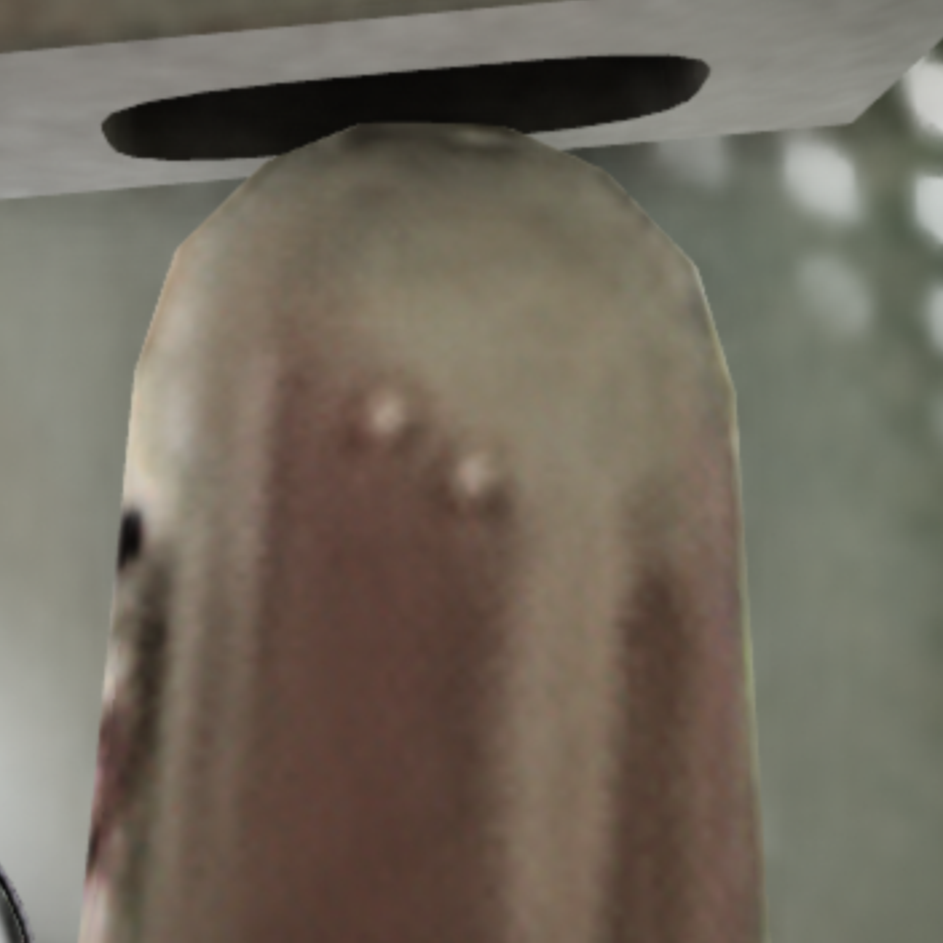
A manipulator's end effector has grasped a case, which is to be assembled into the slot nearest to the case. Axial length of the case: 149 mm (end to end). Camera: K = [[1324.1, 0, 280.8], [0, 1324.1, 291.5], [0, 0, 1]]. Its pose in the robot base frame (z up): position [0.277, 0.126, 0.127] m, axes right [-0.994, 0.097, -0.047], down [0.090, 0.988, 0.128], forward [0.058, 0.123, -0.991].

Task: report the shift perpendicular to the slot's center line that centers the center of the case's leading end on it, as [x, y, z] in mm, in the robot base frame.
[1.8, 0.1, -0.2]
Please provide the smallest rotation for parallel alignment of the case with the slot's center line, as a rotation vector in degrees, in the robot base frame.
[-8, -2, 7]
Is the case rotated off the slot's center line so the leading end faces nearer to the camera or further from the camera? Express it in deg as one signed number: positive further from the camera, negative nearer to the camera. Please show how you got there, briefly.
If it were straight, the case would be seen about 71° from end-on
It's seen about 63° from end-on
Its rear end leans 71 - 63 = 8° nearer to the camera, so its leading end points further from the camera
So: 8
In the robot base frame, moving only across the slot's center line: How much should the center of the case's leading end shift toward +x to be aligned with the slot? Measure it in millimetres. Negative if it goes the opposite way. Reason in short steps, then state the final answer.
Move to the right ≈ -1.8 mm, along [-1.00, -0.02, 0.05]
Move further from the camera ≈ 0.1 mm, along [-0.06, 0.34, -0.94]
x: -1.8 × -1.0 + 0.1 × -0.06 = 1.8 mm
So: 1.8
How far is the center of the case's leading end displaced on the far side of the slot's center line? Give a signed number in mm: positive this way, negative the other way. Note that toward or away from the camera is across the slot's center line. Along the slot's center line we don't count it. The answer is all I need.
-0.1
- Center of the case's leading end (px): (433, 134)
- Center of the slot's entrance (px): (402, 111)
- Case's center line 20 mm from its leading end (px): (427, 453)
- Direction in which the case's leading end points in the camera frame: [0.06, -0.94, 0.34]
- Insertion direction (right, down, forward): [-0.08, -0.97, 0.22]
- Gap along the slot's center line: 1.7 mm
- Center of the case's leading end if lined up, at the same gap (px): (404, 138)
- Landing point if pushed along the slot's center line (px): (430, 107)
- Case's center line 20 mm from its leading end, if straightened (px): (468, 460)
